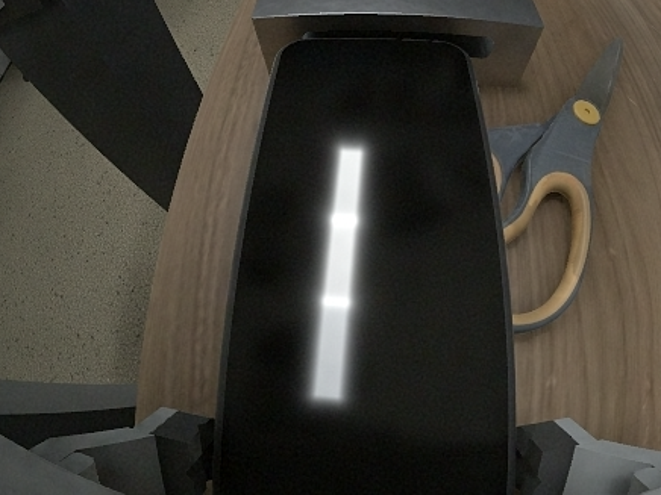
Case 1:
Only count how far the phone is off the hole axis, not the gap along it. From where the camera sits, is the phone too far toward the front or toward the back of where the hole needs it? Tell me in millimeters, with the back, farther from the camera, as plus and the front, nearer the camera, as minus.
-3 mm
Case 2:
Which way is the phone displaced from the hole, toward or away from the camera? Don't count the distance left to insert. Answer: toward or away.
toward
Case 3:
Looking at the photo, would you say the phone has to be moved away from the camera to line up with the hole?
Yes
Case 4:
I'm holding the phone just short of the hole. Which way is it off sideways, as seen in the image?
Left.
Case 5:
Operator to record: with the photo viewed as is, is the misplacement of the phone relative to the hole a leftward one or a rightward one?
Leftward
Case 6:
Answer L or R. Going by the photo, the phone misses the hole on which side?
L
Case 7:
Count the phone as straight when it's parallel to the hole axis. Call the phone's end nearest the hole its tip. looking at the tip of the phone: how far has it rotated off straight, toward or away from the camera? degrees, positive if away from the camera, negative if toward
+4°
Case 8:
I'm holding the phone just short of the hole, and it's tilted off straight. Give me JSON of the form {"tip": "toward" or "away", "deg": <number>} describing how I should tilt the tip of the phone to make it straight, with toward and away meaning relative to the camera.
{"tip": "toward", "deg": 4}
